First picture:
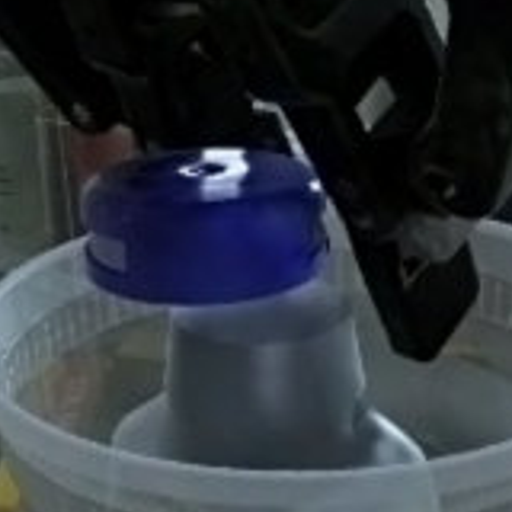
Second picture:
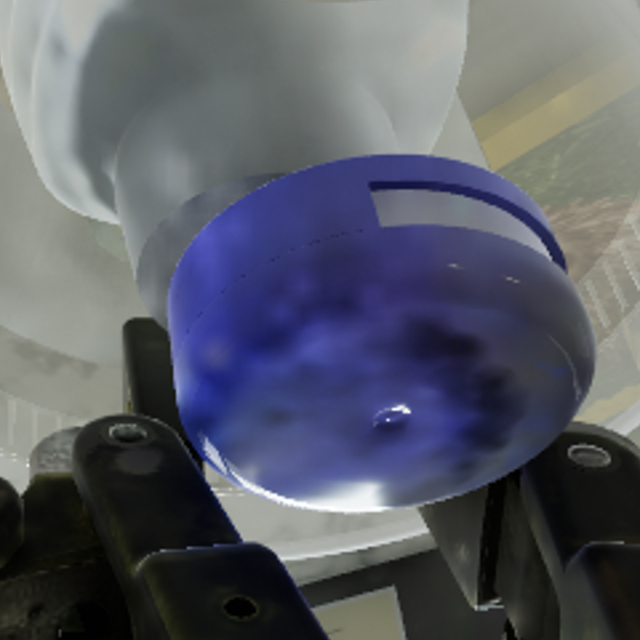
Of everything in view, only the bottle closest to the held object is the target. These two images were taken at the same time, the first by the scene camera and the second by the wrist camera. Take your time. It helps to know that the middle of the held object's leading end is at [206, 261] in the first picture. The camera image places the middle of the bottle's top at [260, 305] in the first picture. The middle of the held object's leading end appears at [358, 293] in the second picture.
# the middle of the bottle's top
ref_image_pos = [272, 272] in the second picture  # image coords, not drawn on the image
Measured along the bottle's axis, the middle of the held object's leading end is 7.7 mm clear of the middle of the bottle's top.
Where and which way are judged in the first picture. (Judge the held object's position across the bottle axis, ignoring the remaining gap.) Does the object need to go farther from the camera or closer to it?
Closer to the camera, by 2 mm.
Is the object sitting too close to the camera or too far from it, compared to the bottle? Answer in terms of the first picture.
Too far
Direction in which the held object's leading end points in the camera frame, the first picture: [0.04, 0.94, 0.33]
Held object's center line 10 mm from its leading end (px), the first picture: [203, 204]
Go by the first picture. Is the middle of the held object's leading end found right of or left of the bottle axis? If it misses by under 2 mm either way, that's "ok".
Left
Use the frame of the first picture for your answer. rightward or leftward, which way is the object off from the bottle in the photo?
leftward
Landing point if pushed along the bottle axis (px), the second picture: [345, 240]
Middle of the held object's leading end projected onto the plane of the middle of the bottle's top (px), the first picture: [208, 303]
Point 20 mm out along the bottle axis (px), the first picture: [256, 191]
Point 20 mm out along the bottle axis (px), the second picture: [299, 421]
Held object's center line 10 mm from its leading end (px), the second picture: [379, 371]
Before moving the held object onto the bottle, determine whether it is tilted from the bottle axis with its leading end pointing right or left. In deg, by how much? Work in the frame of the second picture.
0°
